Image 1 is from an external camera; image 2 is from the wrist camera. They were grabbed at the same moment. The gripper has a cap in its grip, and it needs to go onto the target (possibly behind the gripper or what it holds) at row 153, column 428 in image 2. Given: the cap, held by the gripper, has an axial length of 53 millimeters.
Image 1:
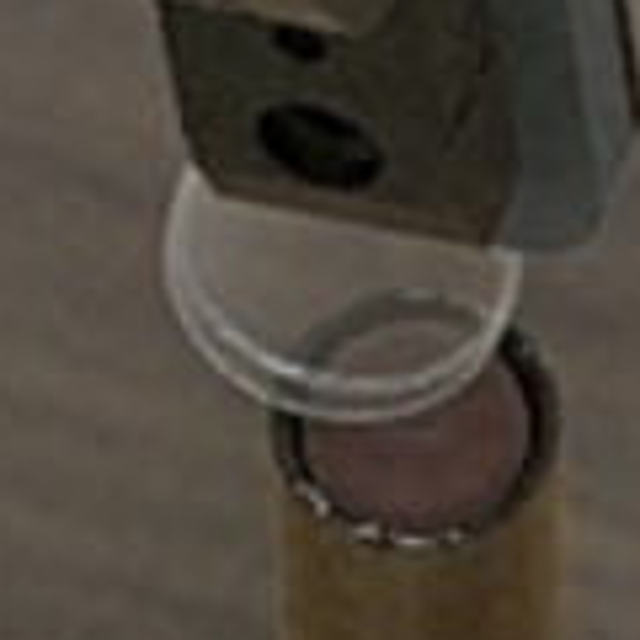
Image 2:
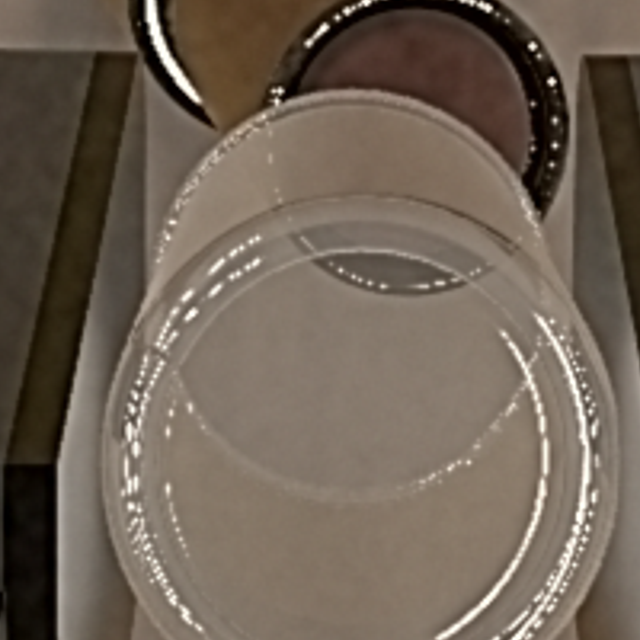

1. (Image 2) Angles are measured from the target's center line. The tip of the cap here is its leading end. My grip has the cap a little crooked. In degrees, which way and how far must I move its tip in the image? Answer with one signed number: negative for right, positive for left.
10°
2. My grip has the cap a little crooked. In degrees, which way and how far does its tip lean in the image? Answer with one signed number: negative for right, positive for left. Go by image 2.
-10°
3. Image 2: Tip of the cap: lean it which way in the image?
Left
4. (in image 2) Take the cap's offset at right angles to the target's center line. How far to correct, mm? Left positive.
-4.1 mm
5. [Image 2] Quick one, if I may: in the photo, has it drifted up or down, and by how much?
Down, 5.6 mm
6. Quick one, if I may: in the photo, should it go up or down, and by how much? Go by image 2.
Up, 5.6 mm
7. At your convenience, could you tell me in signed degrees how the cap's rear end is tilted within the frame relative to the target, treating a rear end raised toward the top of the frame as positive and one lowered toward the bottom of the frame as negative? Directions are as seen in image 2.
+9°
